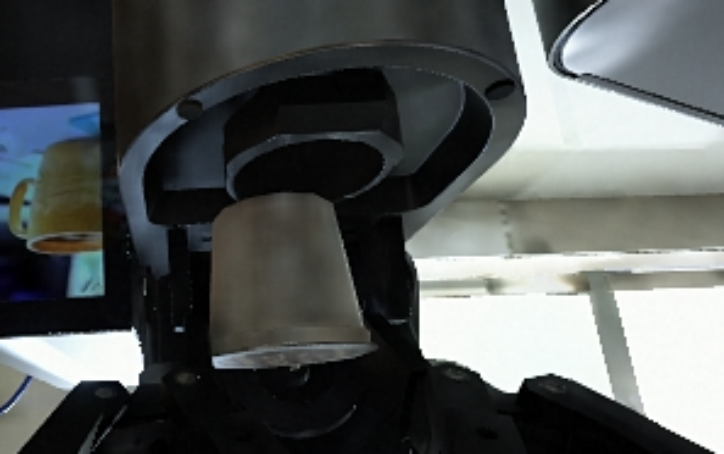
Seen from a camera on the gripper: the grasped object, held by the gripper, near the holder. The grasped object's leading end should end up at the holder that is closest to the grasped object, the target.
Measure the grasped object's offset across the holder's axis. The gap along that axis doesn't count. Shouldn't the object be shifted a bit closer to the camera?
No

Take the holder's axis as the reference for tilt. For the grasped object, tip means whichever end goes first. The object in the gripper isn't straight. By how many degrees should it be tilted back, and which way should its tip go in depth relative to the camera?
2.0°, tip away from the camera

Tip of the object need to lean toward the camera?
No

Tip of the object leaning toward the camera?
Yes

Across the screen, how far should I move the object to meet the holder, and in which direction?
12 mm to the right

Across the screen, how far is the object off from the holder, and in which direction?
12 mm to the left

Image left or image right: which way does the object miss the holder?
Image left
